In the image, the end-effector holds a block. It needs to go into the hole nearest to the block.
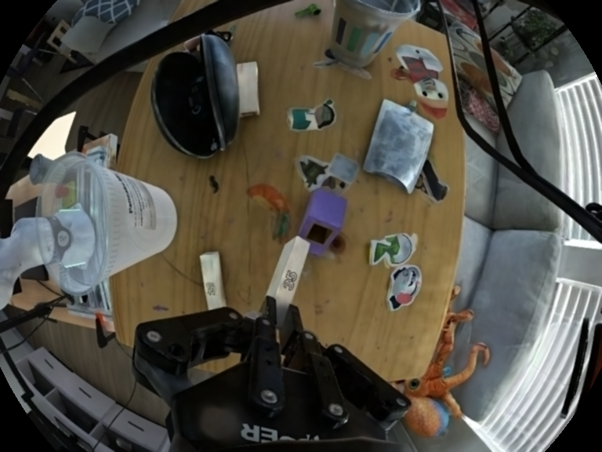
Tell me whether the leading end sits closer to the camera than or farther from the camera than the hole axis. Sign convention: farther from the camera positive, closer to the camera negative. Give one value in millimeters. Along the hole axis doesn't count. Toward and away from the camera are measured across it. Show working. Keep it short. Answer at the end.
Leading end at x=297, y=243, hole at x=318, y=234
Gap along the axis ≈ 15.6 mm
Pushed straight in, it lands at x=302, y=229
Its miss has a component of 0.4 px closer to the camera
Scale that way ≈ 0.59 px/mm
Offset = 0.4 / 0.59 = 0.7 mm
So: -0.7
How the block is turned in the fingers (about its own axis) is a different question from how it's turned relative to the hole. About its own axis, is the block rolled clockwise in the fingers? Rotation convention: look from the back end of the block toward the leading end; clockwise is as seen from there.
Yes
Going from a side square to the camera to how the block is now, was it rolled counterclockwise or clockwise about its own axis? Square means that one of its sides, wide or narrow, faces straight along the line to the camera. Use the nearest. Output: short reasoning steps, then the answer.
Across its leading end, its midline runs from x=290, y=239 to x=304, y=247
Square to the camera, that would run from x=289, y=241 to x=304, y=246
So it's rolled about 20° clockwise
So: Clockwise
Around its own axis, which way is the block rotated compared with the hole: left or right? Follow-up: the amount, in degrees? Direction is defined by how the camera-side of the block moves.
Right, 16°
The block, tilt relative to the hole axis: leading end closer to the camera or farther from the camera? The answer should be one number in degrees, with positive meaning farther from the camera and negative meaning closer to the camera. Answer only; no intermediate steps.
-1
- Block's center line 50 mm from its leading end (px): x=278, y=297
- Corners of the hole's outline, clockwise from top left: x=314, y=223, x=333, y=230, x=323, y=244, x=305, y=238
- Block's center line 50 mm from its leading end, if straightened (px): x=279, y=297
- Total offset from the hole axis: 16.0 mm
